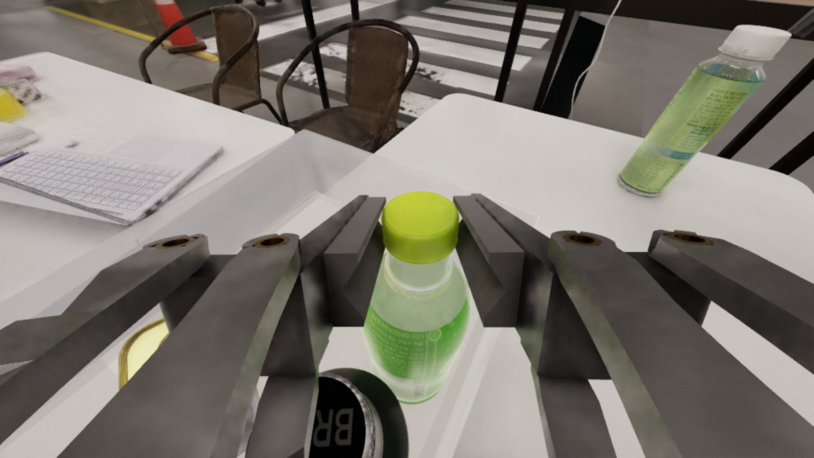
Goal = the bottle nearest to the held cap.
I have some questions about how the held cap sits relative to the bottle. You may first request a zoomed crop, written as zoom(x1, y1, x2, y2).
zoom(370, 170, 500, 300)
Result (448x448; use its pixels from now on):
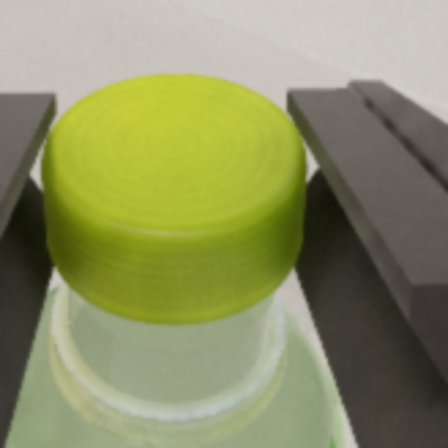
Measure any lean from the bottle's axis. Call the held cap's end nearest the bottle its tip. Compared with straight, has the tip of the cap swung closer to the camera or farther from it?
closer
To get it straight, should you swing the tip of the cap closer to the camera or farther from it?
farther
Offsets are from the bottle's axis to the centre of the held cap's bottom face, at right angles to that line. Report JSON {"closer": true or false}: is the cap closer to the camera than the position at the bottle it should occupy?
{"closer": false}
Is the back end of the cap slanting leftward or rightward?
It slants leftward.
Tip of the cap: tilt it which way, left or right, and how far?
4° to the left
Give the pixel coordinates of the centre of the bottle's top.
(173, 260)
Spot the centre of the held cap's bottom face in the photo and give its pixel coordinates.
(173, 228)
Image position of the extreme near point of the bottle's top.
(165, 351)
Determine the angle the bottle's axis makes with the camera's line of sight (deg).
39 deg
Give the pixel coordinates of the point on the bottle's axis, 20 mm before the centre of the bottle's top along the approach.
(183, 140)
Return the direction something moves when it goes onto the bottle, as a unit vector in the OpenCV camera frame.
[-0.02, 0.67, 0.74]
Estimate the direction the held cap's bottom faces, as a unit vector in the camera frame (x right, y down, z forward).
[0.04, 0.74, 0.67]
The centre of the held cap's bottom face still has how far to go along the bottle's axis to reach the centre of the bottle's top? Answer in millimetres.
2.8 mm
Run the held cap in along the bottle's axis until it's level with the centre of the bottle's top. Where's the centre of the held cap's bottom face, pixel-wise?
(172, 243)
